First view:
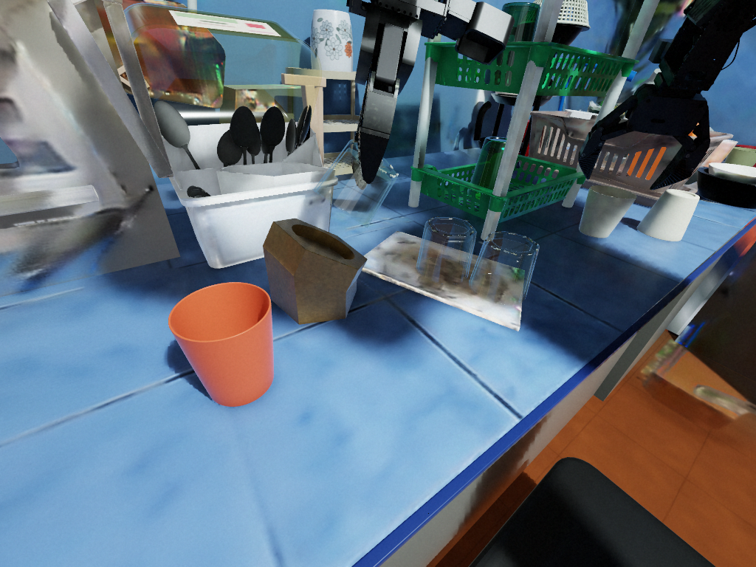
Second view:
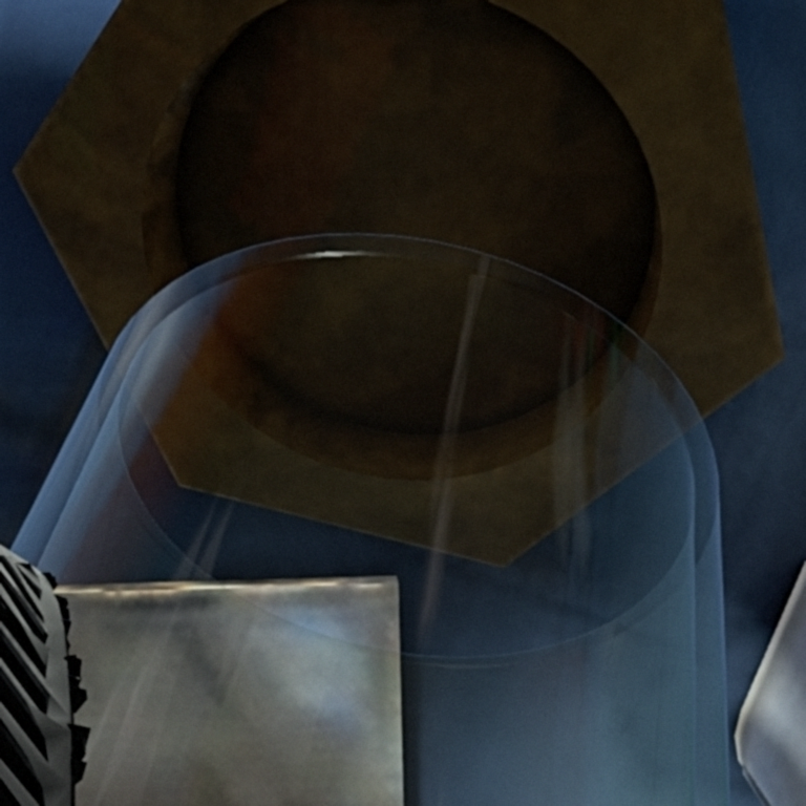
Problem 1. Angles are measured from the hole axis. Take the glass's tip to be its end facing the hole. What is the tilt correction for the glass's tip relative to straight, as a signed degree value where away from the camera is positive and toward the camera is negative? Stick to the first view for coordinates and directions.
+10°

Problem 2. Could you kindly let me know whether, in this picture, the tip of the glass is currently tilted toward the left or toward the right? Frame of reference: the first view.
The tip is tilted toward the left.

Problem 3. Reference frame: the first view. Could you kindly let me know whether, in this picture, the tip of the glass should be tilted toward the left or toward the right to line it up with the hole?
The tip should be tilted toward the right.

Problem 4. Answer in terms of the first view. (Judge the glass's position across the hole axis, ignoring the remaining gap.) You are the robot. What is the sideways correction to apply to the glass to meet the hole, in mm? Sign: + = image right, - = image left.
-1 mm

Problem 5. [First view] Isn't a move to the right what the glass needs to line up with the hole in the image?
No

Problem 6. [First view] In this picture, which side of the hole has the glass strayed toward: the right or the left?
It has strayed toward the right.

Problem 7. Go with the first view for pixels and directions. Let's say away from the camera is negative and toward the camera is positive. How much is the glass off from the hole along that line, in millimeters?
-15 mm

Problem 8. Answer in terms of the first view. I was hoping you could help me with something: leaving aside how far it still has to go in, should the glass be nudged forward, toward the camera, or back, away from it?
forward
